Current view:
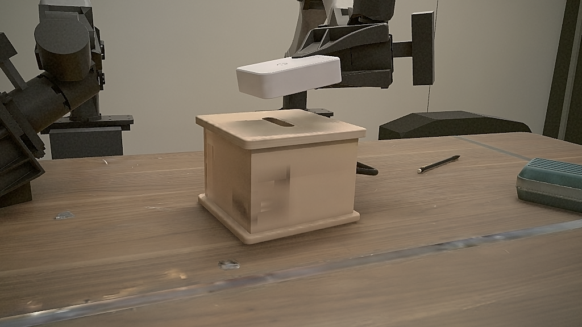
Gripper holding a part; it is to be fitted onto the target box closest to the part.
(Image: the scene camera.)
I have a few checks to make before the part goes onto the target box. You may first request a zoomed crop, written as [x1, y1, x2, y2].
[160, 0, 480, 320]
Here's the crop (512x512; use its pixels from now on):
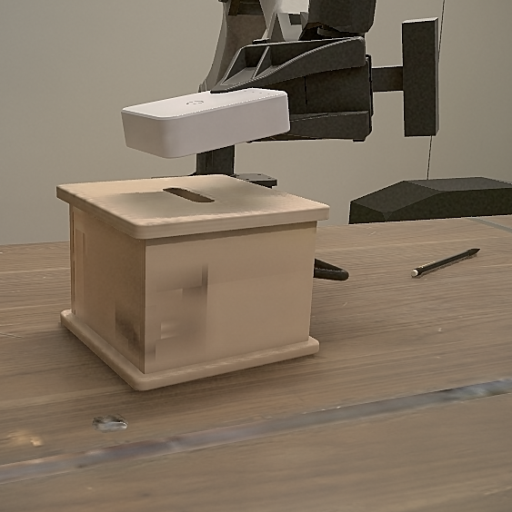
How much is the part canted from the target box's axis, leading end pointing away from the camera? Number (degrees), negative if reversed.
+5
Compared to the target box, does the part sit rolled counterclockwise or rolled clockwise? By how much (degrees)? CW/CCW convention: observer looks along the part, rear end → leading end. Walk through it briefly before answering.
Across its leading end, its midline runs from (144, 153) to (265, 125)
Matched to the target box, that would run from (144, 154) to (264, 125)
So it's rolled about 1° clockwise
Answer: 1° clockwise
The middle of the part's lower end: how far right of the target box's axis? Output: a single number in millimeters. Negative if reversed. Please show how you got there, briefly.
Leading end at (207, 139), target box at (187, 194)
Gap along the axis ≈ 41.0 mm
Pushed straight on, it lands at (205, 196)
Its miss has a component of 18.0 px right
Scale that way ≈ 1.37 px/mm
Offset = 18.0 / 1.37 = 13.1 mm
Answer: +13.1
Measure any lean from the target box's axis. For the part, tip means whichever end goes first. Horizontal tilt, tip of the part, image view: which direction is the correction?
Left
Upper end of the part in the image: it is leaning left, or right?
left
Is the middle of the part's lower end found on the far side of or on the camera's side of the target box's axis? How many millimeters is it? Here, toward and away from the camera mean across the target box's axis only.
Can't tell exactly from this view: probably between 15.0 mm to the camera's side and 1.0 mm to the far side. A closer look or another angle would help.
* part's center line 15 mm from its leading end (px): (204, 118)
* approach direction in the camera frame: [-0.03, 0.96, 0.27]
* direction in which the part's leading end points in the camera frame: [0.12, 0.93, 0.35]
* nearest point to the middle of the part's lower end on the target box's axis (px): (189, 138)
